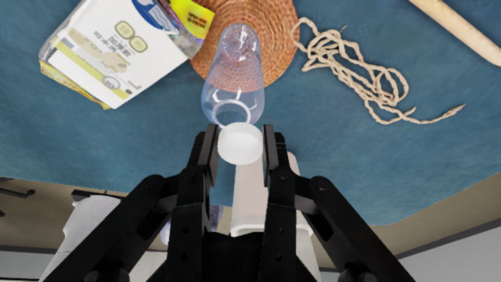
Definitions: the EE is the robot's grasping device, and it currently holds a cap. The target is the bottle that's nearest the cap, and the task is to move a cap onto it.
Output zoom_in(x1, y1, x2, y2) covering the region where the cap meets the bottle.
zoom_in(190, 80, 290, 180)
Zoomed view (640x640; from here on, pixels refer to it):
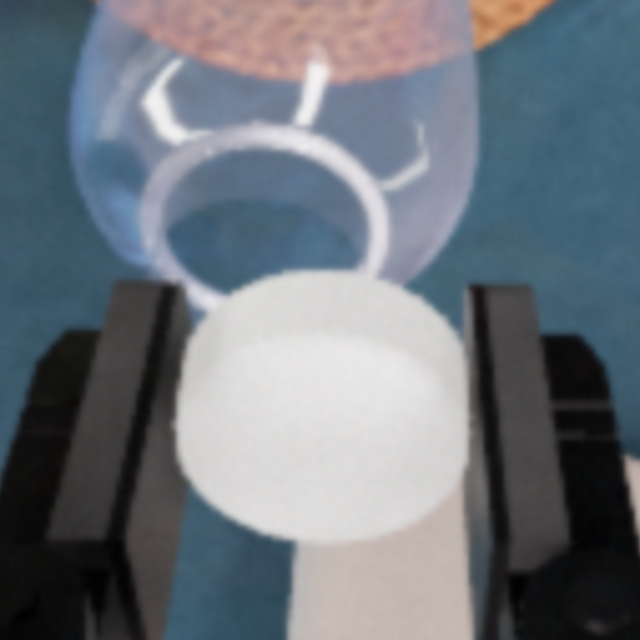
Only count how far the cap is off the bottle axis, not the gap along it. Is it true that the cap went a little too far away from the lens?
Yes
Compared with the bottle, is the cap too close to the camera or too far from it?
Too far
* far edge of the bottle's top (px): [260, 327]
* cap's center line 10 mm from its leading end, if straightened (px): [323, 448]
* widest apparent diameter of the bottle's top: 257 px
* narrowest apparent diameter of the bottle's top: 199 px
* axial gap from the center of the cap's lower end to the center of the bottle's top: 22.7 mm
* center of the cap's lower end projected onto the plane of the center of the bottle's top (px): [332, 252]
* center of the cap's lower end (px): [326, 381]
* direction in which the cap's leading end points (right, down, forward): [0.00, -0.68, 0.73]
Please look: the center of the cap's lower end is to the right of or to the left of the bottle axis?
right
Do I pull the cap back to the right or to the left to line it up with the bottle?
left
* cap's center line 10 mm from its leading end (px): [323, 445]
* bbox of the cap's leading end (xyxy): [182, 268, 470, 478]
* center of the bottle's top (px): [265, 234]
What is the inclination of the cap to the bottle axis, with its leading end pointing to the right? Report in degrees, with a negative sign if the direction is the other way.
0
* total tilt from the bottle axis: 2°
